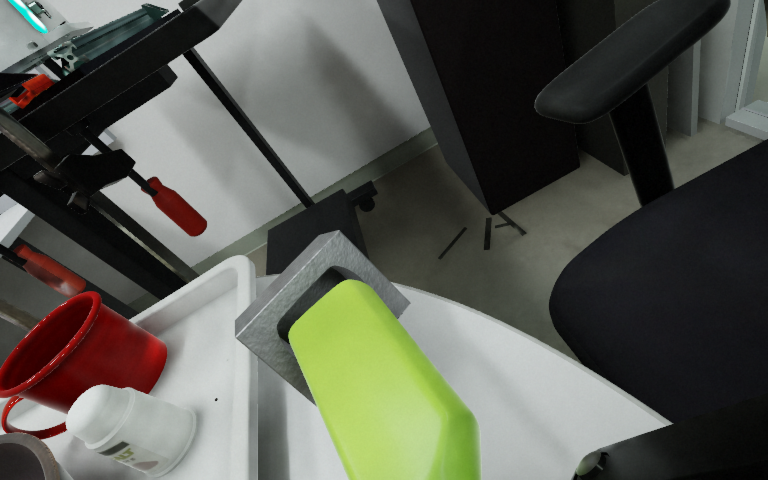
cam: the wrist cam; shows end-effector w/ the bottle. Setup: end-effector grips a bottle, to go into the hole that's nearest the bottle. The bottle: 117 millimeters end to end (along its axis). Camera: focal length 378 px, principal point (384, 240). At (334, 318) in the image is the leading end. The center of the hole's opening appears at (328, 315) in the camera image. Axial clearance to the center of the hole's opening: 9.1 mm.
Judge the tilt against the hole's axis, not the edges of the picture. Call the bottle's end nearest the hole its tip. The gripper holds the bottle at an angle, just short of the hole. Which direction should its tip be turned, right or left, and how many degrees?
Right, 9 degrees
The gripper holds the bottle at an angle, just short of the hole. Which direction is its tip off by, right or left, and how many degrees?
Left, 9 degrees
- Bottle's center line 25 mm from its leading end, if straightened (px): (349, 327)
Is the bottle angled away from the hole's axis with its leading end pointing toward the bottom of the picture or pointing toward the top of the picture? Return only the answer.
Up
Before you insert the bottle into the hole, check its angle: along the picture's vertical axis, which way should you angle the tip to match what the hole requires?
Down
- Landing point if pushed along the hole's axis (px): (329, 315)
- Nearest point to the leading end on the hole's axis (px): (332, 318)
